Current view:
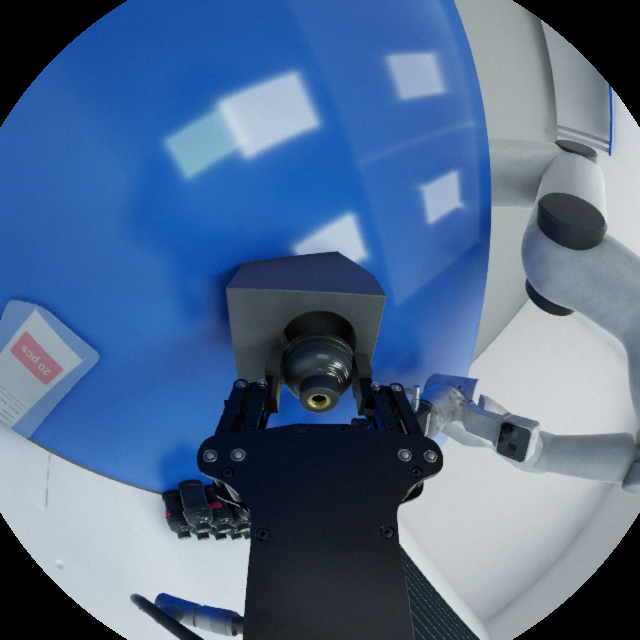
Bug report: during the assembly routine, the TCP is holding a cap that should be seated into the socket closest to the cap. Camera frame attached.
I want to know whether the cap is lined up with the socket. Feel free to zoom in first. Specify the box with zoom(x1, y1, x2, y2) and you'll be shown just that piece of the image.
zoom(250, 250, 410, 410)
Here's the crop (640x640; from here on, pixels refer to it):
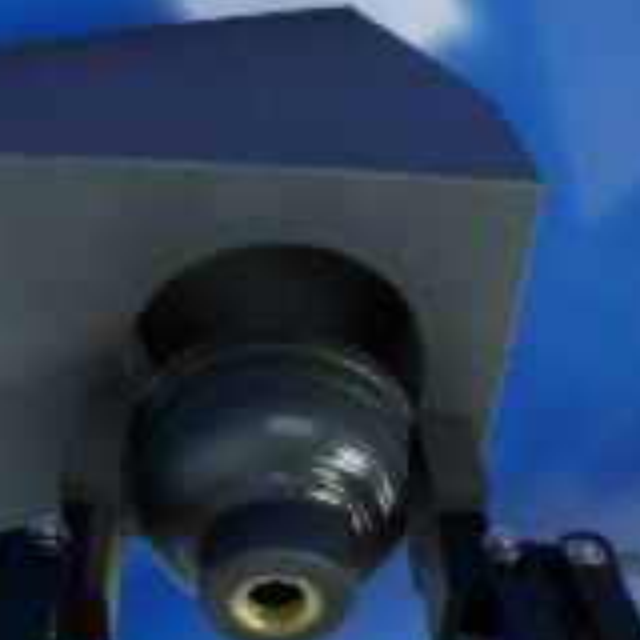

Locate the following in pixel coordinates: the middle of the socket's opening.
(276, 375)

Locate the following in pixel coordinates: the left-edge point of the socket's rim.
(125, 381)

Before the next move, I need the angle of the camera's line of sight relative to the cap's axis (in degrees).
39.8°

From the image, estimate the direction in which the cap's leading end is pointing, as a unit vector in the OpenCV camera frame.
[-0.02, -0.51, 0.86]

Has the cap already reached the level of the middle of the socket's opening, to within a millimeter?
no

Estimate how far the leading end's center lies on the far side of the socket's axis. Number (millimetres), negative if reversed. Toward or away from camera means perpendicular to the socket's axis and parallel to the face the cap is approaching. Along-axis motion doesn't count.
7.0

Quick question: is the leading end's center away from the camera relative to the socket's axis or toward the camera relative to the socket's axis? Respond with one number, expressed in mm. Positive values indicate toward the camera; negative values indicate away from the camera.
-7.0

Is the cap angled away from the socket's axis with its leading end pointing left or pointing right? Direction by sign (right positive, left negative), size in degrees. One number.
0.5
